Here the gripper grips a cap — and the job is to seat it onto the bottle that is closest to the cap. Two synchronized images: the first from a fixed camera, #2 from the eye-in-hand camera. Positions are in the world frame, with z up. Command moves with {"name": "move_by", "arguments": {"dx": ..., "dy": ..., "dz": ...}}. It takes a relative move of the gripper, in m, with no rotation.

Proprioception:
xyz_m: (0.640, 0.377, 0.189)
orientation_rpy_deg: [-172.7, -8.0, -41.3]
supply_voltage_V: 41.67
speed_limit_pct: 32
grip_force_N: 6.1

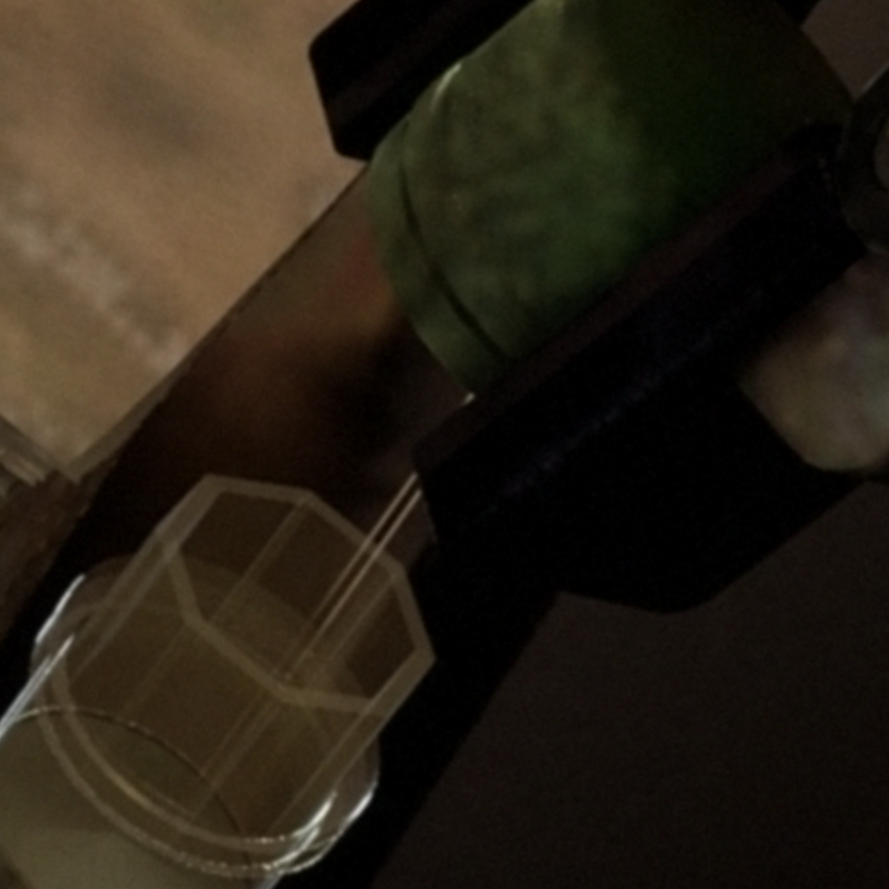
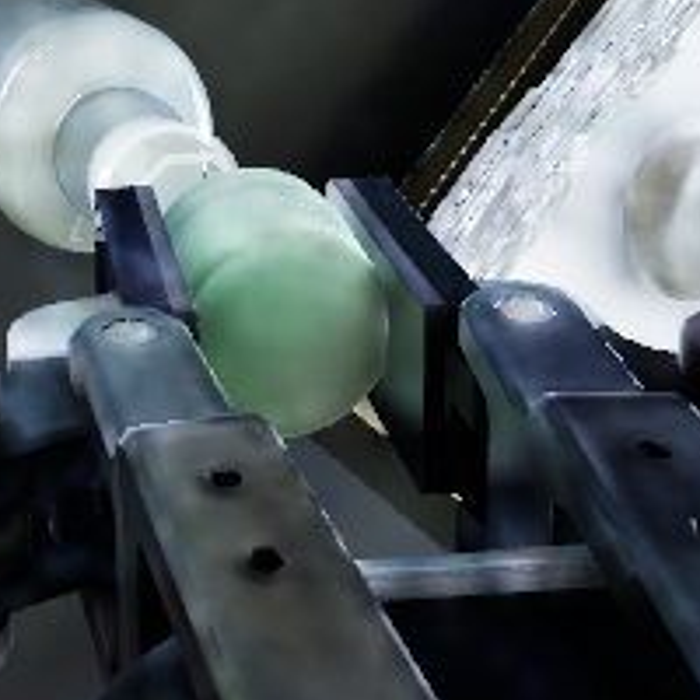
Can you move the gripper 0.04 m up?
{"name": "move_by", "arguments": {"dx": 0.000, "dy": 0.000, "dz": 0.040}}
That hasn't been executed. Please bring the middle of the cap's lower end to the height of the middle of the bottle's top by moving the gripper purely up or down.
{"name": "move_by", "arguments": {"dx": 0.000, "dy": 0.000, "dz": -0.033}}
